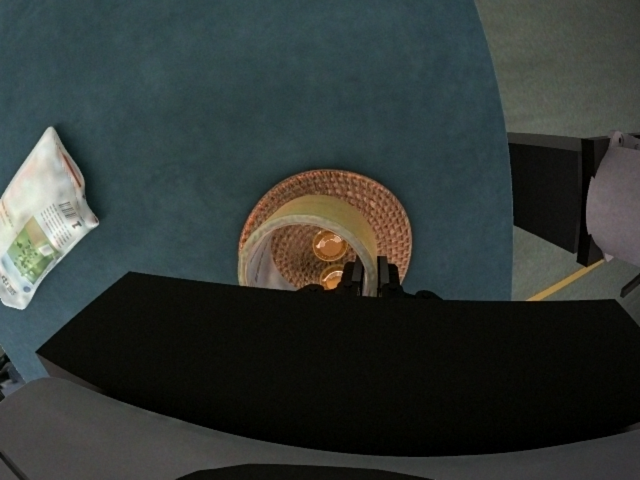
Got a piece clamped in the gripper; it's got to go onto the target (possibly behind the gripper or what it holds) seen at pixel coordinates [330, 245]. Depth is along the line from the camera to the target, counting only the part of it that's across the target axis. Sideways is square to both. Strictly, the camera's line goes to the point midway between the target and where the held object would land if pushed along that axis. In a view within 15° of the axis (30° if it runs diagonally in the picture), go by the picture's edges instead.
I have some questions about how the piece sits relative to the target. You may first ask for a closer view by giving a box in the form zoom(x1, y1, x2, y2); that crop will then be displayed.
zoom(240, 190, 410, 360)
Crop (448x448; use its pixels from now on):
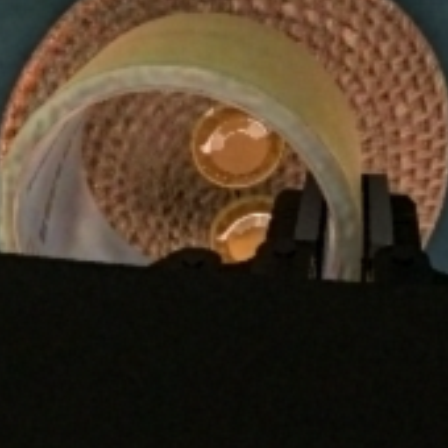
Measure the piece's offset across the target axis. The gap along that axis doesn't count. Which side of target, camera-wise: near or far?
Near.
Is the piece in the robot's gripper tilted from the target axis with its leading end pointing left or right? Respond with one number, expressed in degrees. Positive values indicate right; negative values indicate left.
15.8
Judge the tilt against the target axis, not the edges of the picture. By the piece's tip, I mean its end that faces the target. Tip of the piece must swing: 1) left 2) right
1
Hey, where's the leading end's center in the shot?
[207, 162]
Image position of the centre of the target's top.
[239, 147]
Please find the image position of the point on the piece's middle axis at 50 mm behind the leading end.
[172, 242]
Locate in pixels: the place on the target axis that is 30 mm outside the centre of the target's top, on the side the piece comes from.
[255, 182]
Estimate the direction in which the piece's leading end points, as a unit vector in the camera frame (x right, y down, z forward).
[0.16, -0.35, 0.92]
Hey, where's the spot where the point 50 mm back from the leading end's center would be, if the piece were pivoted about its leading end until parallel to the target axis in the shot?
[231, 236]
